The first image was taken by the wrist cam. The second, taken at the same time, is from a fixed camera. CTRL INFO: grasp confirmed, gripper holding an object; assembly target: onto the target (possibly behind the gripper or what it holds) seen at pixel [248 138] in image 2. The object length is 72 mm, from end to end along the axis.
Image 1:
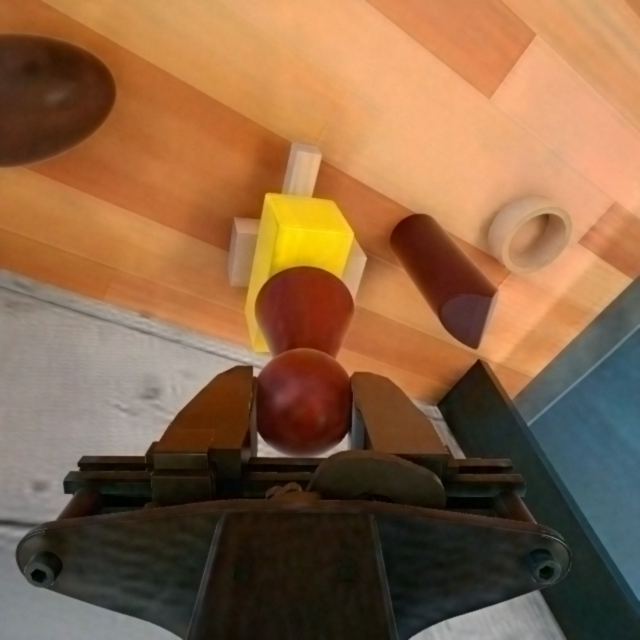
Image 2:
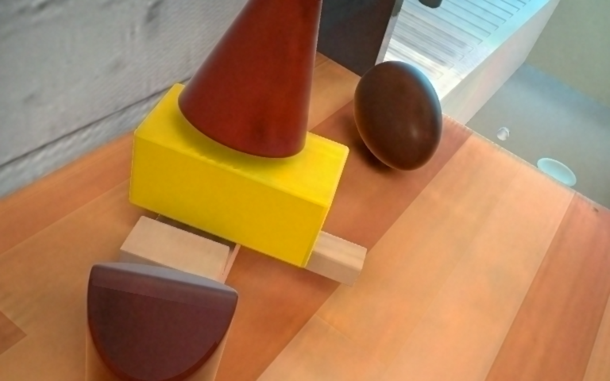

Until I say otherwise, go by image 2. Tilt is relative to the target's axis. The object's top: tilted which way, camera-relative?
Away from the camera.

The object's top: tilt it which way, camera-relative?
Toward the camera.

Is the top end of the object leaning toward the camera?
No

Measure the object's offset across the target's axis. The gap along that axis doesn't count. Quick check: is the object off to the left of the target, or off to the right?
It's off to the left.

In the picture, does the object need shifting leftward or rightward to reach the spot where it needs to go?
It needs shifting rightward.

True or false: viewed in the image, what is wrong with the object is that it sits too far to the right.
False

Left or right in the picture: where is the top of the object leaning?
Right
